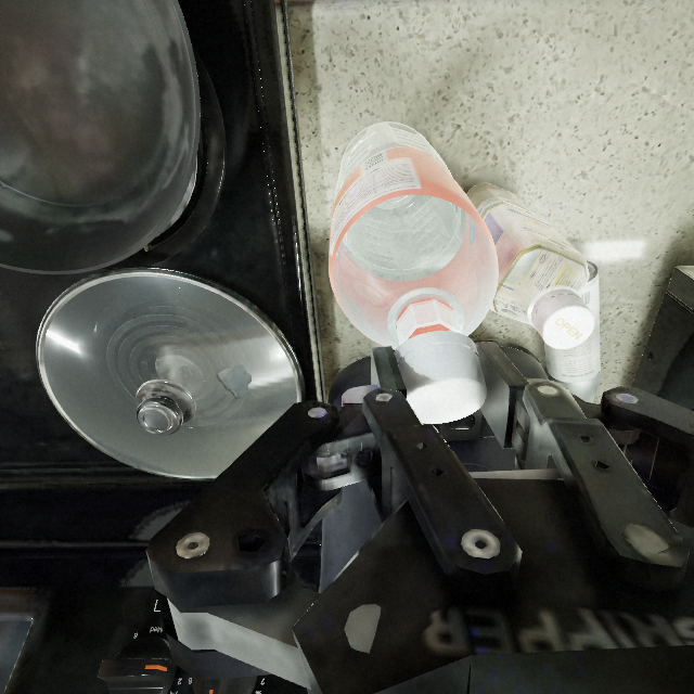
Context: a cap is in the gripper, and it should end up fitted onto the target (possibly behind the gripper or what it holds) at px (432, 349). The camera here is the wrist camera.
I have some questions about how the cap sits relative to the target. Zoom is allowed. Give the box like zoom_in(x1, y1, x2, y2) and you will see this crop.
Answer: zoom_in(380, 300, 530, 450)
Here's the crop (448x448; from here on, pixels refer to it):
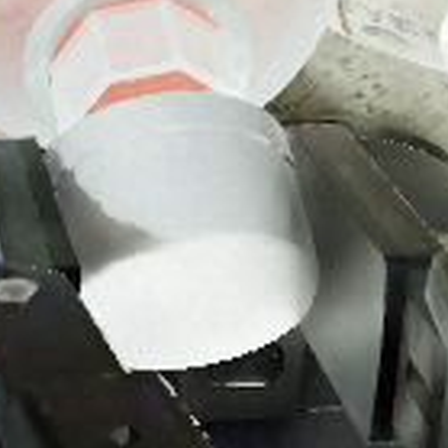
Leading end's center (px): (159, 167)
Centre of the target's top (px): (156, 145)
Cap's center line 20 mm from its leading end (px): (189, 310)
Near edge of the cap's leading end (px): (140, 93)
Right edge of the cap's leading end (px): (286, 140)
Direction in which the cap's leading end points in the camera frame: [-0.06, -0.80, 0.60]
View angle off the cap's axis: 56°
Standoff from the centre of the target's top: 9 mm
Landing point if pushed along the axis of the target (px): (149, 128)
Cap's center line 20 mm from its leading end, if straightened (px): (183, 269)
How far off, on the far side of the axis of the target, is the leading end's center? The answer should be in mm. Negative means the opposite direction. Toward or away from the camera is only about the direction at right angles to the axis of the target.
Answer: -3
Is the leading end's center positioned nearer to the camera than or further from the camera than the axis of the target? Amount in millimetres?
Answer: Nearer, 3 mm
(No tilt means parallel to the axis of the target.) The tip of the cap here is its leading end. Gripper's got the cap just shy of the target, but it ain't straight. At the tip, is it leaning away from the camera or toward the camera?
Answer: Toward
